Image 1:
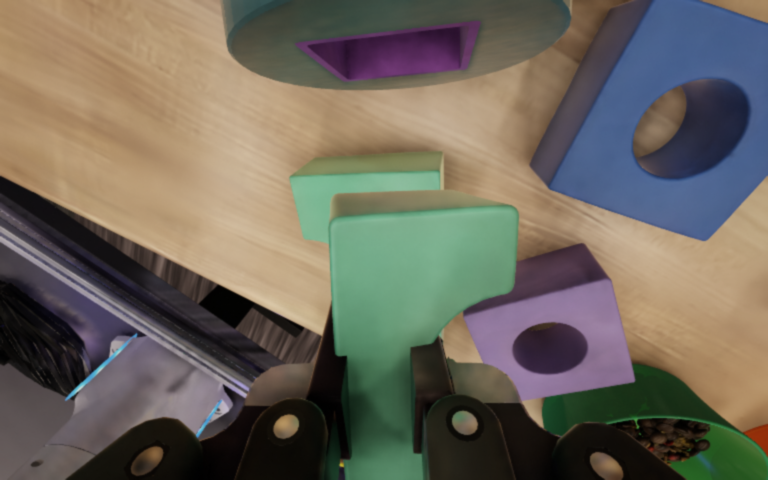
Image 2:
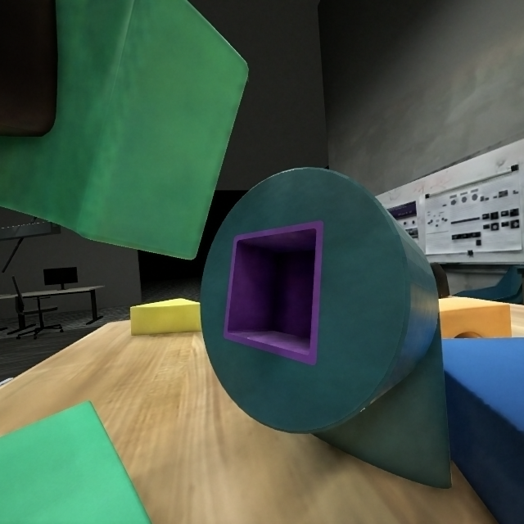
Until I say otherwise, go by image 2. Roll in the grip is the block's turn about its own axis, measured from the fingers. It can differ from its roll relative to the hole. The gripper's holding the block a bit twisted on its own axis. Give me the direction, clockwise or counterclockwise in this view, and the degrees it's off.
Clockwise, 9°
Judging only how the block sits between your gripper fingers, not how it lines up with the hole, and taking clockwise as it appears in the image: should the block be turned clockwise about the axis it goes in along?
No
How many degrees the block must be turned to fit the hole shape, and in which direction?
17° counterclockwise
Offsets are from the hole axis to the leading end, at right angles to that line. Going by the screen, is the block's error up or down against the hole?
The error is up on the screen.
